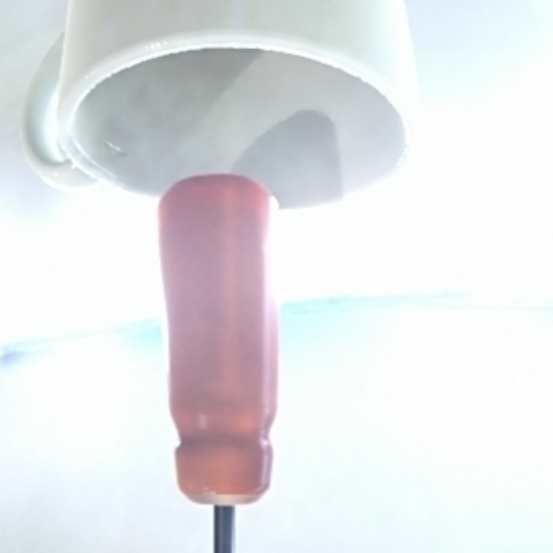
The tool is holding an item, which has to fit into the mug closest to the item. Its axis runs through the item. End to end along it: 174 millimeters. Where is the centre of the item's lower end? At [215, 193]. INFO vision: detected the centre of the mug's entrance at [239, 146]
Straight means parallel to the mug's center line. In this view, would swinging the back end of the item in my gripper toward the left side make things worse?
No
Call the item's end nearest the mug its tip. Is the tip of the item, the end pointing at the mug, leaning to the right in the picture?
No
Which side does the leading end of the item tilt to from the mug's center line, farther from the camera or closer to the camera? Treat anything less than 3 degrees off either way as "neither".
neither
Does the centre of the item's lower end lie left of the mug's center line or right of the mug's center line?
left
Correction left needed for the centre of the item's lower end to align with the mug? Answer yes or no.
no
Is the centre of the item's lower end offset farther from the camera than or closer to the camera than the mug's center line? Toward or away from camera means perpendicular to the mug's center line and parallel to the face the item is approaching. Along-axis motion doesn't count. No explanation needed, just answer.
farther
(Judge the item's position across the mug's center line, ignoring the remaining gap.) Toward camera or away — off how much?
20.2 mm away from the camera.
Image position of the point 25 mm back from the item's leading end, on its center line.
[219, 276]
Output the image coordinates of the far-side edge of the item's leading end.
[216, 213]
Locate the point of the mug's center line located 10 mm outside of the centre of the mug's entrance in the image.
[239, 180]
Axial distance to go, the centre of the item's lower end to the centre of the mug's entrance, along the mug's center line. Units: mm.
4.8 mm
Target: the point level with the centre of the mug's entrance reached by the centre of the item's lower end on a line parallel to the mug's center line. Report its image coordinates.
[215, 178]
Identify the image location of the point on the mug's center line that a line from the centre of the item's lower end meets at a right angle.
[239, 162]
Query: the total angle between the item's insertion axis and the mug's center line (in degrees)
3.8
